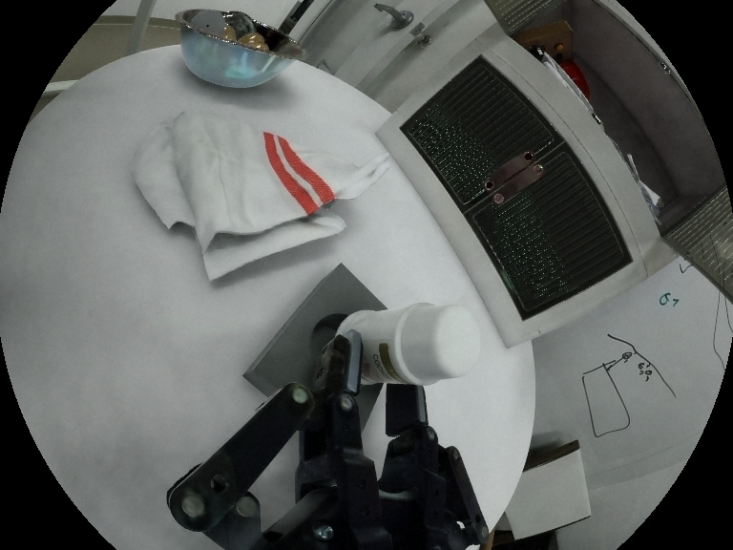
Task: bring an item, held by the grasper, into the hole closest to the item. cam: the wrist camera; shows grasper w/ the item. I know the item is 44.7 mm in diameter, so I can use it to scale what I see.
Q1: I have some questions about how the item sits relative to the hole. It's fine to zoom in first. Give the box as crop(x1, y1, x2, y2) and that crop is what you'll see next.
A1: crop(280, 210, 560, 490)
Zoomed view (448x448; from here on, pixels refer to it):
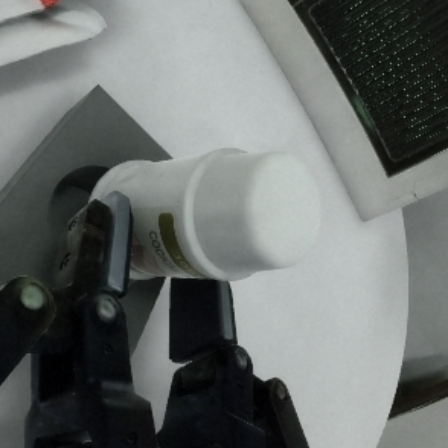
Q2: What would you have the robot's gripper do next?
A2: Tilt the item's tail end 10° toward the top of the picture and 11° to the far side, pivoting on its leading end. Move the item 2.8 mm toward the top of the picture and 8.0 mm to the near side. Then slide it straight in.
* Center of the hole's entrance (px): x=106, y=225
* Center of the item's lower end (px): x=139, y=219
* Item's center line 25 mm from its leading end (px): x=180, y=217
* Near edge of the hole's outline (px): x=53, y=245
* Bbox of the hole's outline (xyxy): [48, 165, 155, 289]
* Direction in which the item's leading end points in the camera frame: [-0.53, 0.27, 0.81]
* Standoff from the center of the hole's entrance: 9.9 mm
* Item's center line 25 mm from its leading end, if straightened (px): x=186, y=200
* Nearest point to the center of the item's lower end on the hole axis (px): x=121, y=219
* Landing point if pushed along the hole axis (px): x=123, y=226
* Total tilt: 15°
